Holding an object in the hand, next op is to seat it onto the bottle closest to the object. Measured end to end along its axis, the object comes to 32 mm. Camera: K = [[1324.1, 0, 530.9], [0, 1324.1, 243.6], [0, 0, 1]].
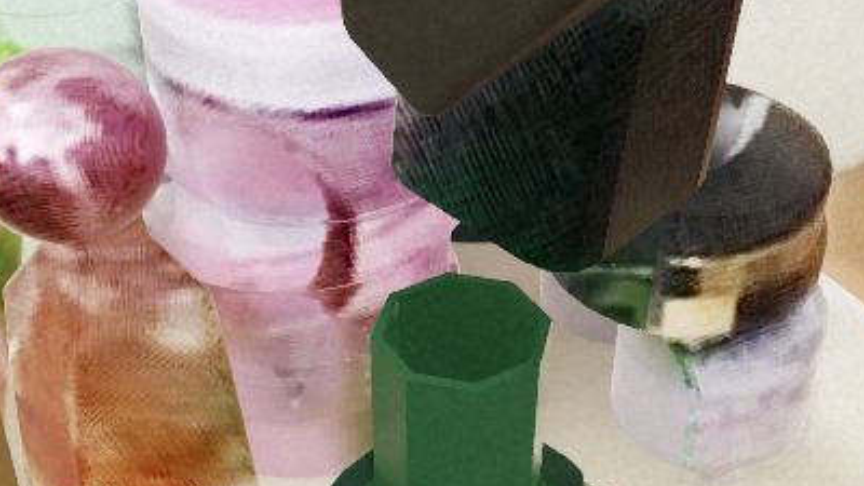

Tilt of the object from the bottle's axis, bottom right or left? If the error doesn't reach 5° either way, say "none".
none
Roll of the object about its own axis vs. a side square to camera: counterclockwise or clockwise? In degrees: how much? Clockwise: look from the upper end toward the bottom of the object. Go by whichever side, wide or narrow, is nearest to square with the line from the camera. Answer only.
clockwise, 34.2°
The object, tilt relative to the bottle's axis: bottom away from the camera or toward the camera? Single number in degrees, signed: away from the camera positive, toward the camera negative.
+2.9
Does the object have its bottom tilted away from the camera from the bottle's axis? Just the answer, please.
yes
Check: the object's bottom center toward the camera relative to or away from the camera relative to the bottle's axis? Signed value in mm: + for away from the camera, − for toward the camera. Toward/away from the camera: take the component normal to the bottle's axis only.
-4.2
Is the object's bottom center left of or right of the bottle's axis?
right
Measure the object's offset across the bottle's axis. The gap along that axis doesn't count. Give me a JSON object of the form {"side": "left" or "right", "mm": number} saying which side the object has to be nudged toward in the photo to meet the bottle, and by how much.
{"side": "left", "mm": 9.7}
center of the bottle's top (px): [462, 328]
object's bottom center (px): [549, 166]
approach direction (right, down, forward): [-0.05, 0.80, 0.60]
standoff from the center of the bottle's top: 28.7 mm
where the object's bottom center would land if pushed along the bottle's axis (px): [536, 353]
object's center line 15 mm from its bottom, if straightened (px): [557, 51]
